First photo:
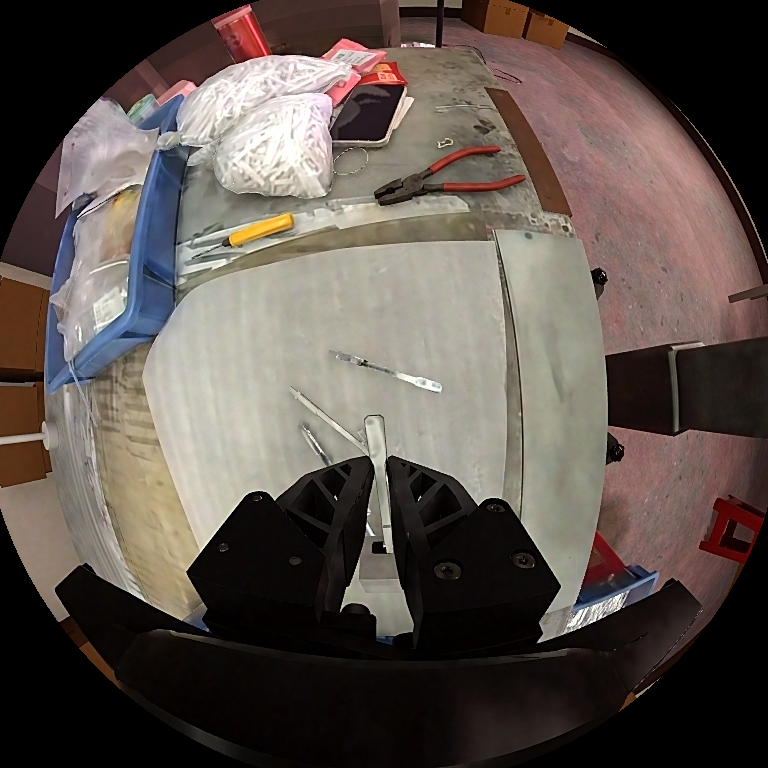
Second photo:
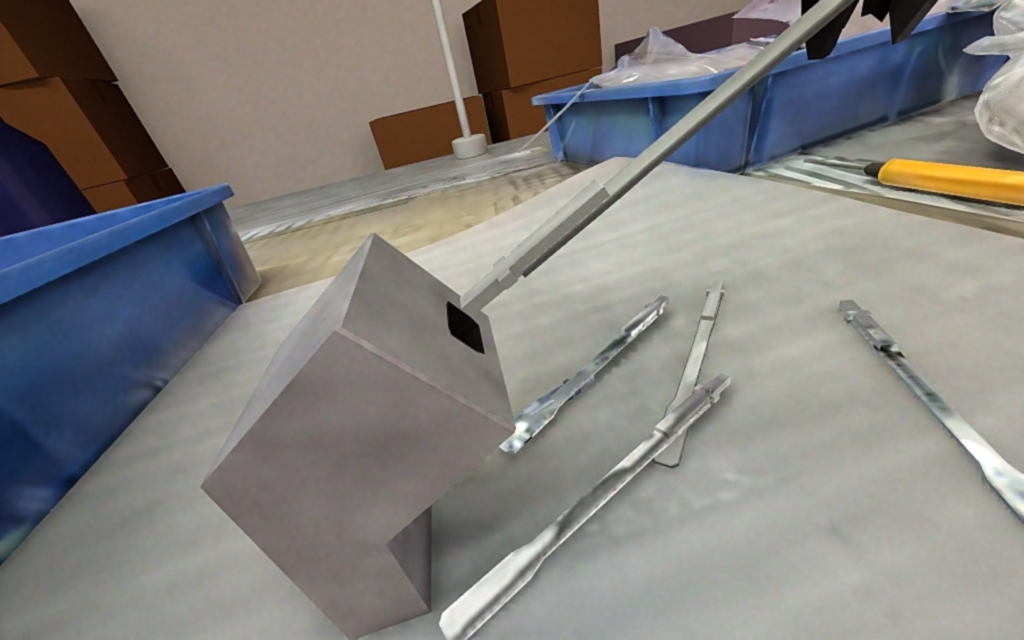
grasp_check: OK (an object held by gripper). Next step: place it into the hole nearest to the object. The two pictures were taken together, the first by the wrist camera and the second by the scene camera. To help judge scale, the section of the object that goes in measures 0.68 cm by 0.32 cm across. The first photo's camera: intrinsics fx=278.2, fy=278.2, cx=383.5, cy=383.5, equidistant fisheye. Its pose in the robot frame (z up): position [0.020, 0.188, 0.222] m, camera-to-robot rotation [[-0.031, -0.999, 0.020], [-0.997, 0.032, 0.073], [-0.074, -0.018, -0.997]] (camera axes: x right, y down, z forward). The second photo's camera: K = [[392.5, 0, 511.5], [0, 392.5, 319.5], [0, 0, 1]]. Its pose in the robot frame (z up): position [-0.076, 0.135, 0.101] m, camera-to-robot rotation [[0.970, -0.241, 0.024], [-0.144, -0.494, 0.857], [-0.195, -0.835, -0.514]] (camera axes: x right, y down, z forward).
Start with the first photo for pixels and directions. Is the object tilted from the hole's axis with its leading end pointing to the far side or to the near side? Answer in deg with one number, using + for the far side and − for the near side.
-6

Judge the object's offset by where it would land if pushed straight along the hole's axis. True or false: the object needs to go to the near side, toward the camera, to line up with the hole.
False

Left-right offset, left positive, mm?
-5 mm

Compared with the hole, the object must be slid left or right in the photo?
Left
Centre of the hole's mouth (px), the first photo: (381, 547)
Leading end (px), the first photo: (389, 551)
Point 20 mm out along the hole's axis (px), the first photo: (379, 535)
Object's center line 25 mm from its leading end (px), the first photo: (387, 531)
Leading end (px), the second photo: (465, 307)
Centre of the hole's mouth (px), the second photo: (464, 327)
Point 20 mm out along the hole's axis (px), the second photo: (534, 257)
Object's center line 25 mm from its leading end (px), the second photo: (574, 214)
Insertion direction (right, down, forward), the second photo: [-0.69, 0.67, 0.27]
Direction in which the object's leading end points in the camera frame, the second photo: [-0.76, 0.62, 0.22]
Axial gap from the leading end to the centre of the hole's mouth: 6 mm
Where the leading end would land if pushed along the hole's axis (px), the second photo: (445, 328)
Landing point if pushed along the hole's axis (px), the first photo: (390, 554)
